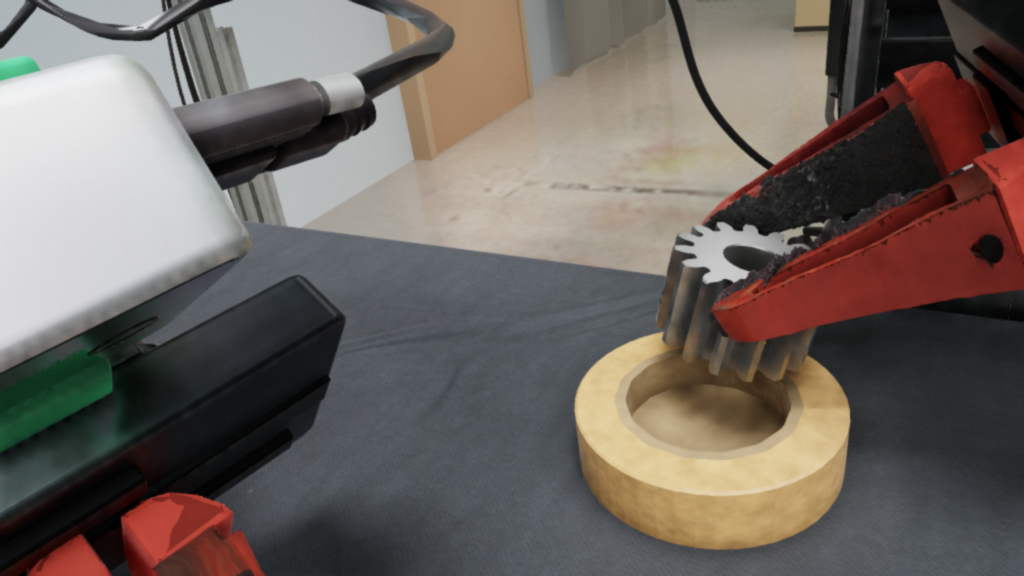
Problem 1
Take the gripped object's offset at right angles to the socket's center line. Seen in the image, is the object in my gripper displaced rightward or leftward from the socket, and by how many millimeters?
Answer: Rightward, 6.3 mm
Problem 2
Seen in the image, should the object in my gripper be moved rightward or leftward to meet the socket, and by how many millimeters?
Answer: Leftward, 6.3 mm
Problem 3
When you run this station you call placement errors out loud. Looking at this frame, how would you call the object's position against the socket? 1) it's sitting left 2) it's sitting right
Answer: 2
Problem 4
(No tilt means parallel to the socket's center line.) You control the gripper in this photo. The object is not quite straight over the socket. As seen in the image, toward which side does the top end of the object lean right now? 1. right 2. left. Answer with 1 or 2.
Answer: 1
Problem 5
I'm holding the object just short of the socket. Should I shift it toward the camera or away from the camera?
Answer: I should shift it toward the camera.
